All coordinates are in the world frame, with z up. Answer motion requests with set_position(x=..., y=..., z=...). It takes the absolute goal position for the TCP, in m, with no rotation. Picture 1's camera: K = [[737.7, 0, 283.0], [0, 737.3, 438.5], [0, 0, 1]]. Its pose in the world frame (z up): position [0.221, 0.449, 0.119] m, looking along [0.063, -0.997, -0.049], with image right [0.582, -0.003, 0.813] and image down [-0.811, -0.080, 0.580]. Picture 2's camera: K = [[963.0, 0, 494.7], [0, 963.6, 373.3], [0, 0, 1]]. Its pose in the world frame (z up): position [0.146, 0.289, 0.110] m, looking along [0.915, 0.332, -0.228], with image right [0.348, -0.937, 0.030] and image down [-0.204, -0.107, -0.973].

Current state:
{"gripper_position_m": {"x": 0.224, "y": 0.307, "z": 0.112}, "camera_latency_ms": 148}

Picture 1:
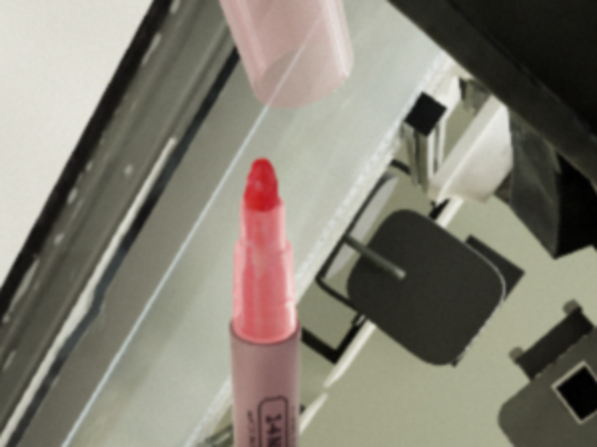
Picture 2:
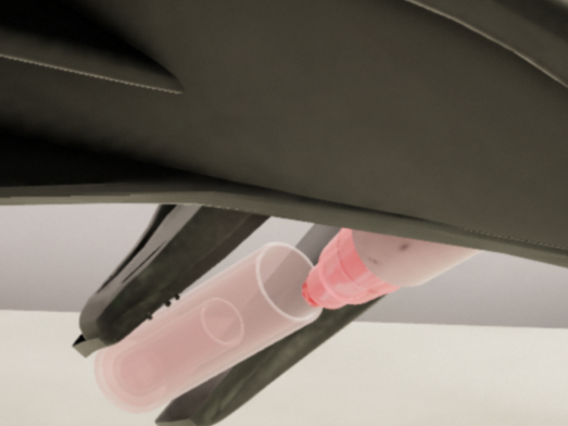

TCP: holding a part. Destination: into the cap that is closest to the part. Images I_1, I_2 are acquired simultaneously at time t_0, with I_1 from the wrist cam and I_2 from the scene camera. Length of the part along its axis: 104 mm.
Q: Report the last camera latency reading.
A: 148 ms
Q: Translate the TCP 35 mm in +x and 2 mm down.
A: set_position(x=0.259, y=0.307, z=0.110)
